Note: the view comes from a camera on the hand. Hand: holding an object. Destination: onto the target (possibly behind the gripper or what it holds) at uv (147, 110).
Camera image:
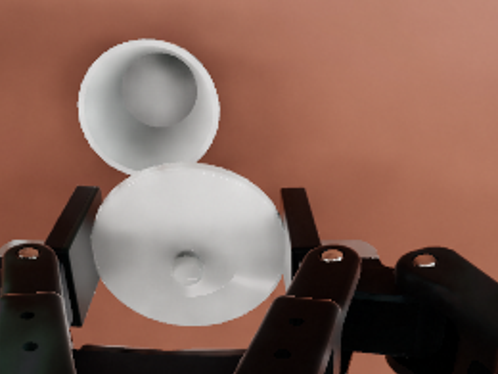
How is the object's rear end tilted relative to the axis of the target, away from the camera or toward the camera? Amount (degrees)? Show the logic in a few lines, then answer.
Leading end at (189, 245)
10 mm back along its center line: (187, 267)
If it were straight, that would be at (187, 263)
The difference has a component of 4.5 px away from the camera
At about 3.44 px/mm, that's 4.5 / 3.44 = 1.3 mm
Its rear end leans asin(1.3 / 10) = 7° that way, so its leading end points toward the camera
Final answer: Away, 7 deg
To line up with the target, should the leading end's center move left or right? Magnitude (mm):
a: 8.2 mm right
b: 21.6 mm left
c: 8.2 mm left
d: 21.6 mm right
b
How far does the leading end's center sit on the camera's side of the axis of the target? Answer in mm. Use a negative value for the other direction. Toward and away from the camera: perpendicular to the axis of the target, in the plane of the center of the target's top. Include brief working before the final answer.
Leading end at (189, 245), target at (147, 110)
Gap along the axis ≈ 28.9 mm
Pushed straight on, it lands at (194, 205)
Its miss has a component of 77.9 px away from the camera
Scale that way ≈ 3.08 px/mm
Offset = 77.9 / 3.08 = 25.3 mm
Final answer: -25.3
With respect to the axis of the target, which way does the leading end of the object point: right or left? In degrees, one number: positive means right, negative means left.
-3
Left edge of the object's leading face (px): (94, 220)
